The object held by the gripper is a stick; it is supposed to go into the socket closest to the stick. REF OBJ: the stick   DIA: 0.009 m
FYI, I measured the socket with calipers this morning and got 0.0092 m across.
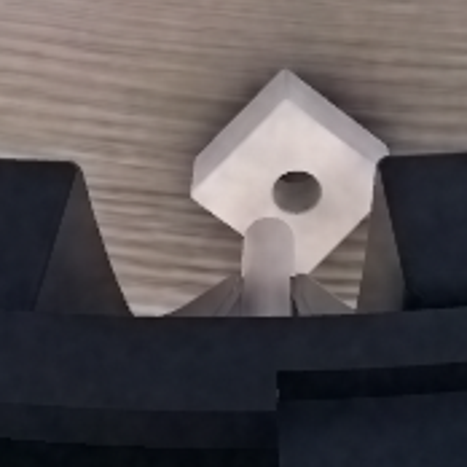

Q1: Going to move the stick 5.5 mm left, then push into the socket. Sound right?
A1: No. That move goes the wrong way. Swing the stick's back end 6.5° to the far side, pivoting on its leading end. Shift the stick 5.5 mm right. Then slide it straight in.

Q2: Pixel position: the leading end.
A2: (269, 238)

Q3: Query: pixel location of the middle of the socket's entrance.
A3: (296, 193)

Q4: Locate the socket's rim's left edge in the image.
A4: (272, 194)

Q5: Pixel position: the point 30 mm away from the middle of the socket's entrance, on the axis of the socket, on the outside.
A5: (303, 277)

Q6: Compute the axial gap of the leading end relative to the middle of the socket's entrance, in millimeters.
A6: 16.6 mm

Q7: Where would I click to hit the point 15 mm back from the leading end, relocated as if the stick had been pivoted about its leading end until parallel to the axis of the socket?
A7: (270, 283)

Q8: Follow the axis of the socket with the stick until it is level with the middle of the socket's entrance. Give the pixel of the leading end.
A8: (268, 194)
